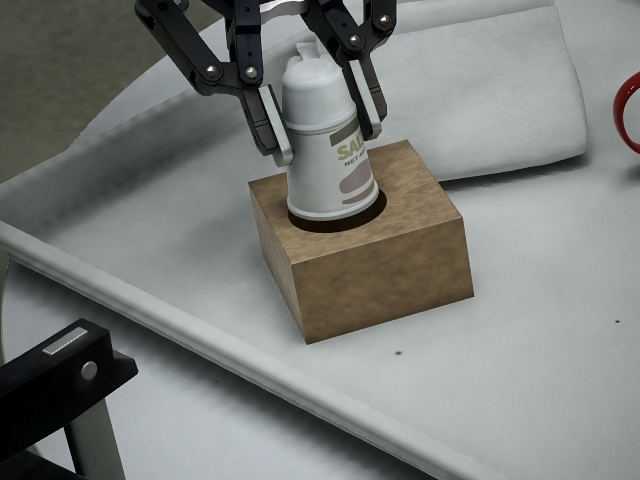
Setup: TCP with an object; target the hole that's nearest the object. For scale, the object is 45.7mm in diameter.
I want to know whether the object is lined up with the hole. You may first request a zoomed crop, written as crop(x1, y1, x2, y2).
crop(230, 40, 530, 340)
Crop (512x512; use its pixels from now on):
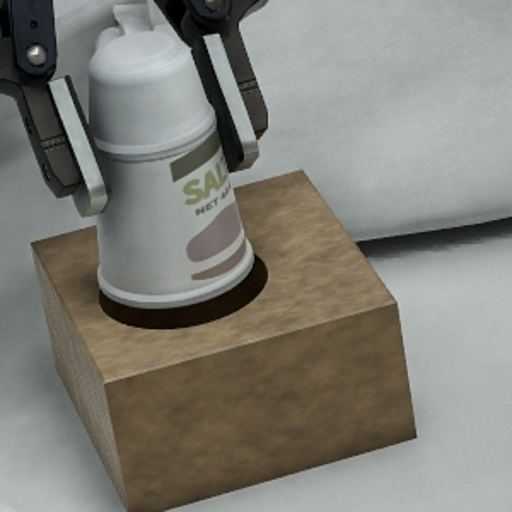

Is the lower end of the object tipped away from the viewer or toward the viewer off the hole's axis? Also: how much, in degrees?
0°

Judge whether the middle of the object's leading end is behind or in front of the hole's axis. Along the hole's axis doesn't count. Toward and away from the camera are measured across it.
Behind

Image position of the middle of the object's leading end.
(176, 270)

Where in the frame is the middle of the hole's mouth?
(183, 285)

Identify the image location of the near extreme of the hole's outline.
(190, 326)

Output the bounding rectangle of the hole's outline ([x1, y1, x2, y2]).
[98, 242, 267, 329]

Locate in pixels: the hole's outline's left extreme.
(98, 300)

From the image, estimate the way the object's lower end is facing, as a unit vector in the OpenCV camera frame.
[0.16, 0.86, 0.49]

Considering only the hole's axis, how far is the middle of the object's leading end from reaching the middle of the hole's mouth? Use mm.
3.1 mm

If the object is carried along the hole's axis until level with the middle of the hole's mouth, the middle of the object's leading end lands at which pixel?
(177, 279)
